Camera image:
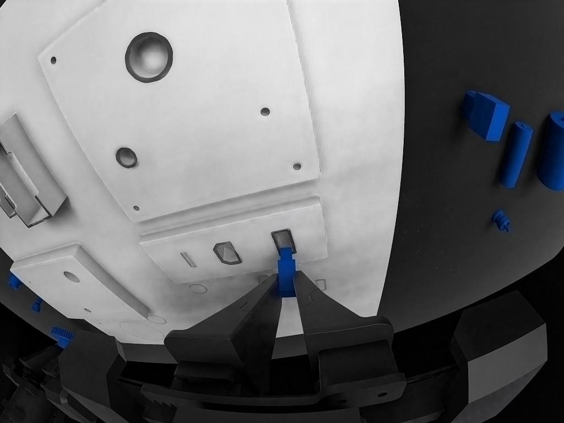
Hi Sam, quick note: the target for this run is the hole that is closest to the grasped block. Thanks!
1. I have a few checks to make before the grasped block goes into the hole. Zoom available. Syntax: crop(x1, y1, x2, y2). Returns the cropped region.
crop(220, 220, 320, 320)
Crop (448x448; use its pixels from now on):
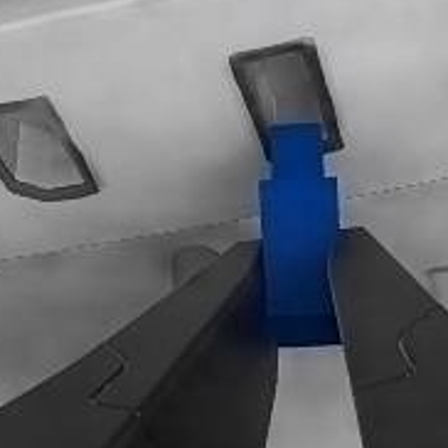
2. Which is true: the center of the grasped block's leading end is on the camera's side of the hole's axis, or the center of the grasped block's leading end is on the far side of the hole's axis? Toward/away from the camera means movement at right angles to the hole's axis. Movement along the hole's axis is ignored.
Far side
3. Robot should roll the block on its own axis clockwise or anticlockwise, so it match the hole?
anticlockwise
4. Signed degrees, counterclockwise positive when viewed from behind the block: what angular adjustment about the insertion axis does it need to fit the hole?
+9.9
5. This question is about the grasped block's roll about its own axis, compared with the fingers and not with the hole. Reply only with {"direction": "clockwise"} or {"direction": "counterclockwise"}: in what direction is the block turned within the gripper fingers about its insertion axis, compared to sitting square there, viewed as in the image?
{"direction": "clockwise"}
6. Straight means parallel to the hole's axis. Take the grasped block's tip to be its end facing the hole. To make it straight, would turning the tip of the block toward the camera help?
No
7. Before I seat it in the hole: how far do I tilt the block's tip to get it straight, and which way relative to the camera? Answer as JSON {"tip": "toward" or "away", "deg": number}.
{"tip": "away", "deg": 3.6}
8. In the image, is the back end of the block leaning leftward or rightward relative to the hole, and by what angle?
Leftward, 3.1°
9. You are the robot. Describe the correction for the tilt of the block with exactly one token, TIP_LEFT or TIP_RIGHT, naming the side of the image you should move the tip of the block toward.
TIP_LEFT
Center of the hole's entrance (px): (289, 105)
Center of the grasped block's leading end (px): (297, 162)
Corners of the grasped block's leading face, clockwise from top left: (269, 124), (321, 122), (322, 196), (276, 198)
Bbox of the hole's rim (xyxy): [245, 52, 330, 153]
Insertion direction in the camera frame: [-0.08, -0.67, 0.74]
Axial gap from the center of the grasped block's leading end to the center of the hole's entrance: 2.4 mm
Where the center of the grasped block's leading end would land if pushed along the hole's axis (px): (296, 149)
